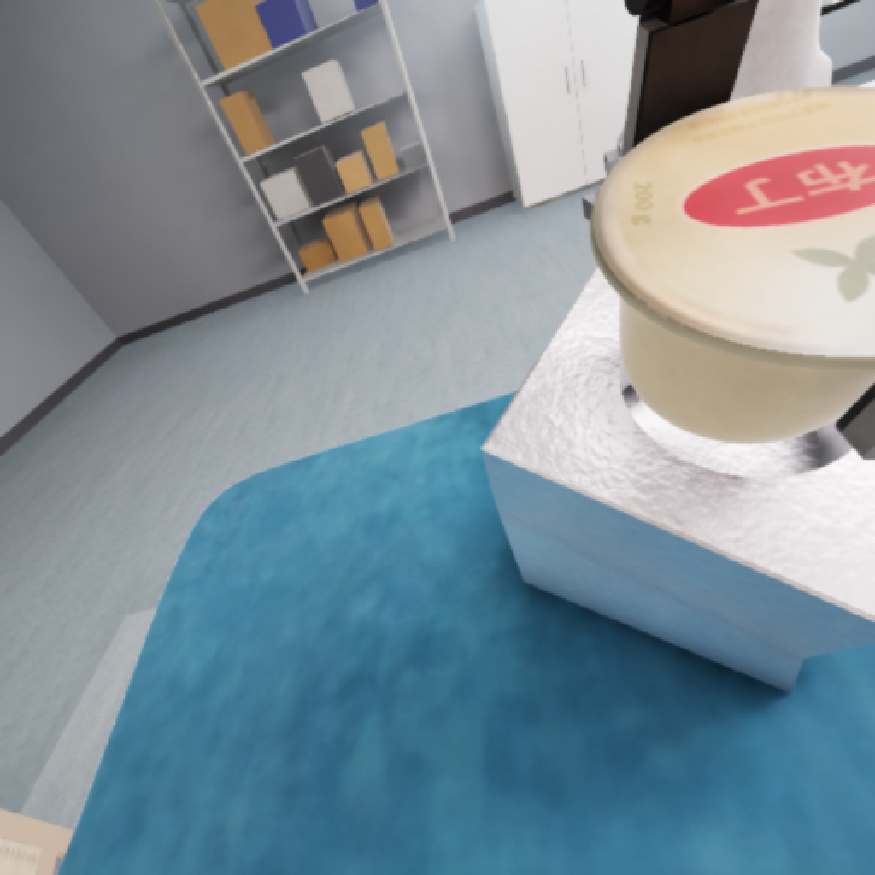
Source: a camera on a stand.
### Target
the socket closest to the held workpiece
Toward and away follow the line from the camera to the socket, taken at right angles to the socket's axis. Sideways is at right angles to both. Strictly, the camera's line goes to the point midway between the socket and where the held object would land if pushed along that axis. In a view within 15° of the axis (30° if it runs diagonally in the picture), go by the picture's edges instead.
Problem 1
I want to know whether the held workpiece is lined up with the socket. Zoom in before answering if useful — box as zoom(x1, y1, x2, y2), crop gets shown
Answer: zoom(335, 80, 875, 620)
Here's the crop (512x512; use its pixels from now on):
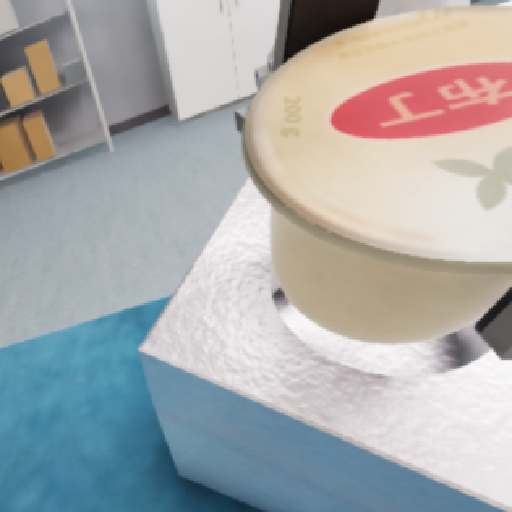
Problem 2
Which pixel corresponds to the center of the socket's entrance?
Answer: (381, 282)
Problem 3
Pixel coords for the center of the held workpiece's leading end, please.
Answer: (372, 268)
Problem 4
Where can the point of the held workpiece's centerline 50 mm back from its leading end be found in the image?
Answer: (447, 110)
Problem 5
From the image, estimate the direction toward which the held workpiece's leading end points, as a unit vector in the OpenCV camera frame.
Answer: [0.24, 0.49, 0.84]
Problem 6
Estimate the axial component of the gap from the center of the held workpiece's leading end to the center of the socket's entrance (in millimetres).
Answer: 4.8 mm
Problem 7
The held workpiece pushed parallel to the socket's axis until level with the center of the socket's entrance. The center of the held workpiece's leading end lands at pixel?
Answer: (367, 278)
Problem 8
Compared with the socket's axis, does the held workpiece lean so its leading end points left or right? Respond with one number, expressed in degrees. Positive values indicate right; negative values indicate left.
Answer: 1
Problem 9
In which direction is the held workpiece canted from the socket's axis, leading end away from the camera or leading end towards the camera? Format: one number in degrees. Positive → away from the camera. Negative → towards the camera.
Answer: 2
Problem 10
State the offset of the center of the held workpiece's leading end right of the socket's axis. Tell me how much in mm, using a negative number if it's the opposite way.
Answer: -3.8
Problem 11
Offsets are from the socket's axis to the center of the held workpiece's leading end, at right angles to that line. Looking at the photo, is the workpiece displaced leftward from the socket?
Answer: Yes
